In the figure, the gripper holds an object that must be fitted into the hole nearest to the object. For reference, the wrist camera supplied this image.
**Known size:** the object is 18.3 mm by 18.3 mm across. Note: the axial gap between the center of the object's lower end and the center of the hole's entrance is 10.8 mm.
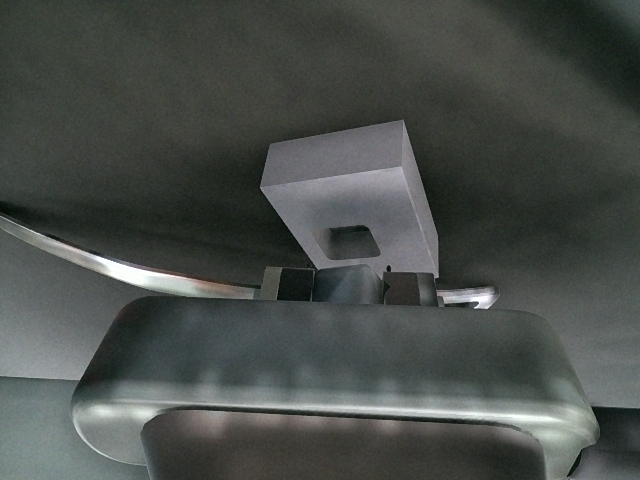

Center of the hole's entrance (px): (346, 243)
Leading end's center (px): (350, 274)
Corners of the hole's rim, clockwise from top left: (308, 230), (367, 224), (382, 256), (328, 260)
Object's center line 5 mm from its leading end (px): (349, 289)
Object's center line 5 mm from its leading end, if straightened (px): (348, 288)
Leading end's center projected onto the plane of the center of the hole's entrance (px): (353, 244)
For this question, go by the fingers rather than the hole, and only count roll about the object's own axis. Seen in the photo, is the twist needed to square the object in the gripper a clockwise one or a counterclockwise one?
It's a clockwise twist.
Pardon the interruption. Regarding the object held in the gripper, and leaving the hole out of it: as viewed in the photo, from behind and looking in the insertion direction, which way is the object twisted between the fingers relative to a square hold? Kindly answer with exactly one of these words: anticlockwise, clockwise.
anticlockwise
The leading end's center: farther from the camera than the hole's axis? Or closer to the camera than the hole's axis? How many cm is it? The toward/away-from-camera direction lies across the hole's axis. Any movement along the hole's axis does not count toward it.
0.0 cm
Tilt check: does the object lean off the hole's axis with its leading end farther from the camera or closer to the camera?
Closer
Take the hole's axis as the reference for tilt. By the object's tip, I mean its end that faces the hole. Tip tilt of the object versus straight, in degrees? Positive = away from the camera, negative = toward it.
-4°
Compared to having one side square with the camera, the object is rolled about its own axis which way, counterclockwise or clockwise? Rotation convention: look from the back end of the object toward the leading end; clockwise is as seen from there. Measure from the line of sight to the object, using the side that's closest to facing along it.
Counterclockwise
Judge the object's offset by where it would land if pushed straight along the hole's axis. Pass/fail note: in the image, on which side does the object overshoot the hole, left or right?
Right
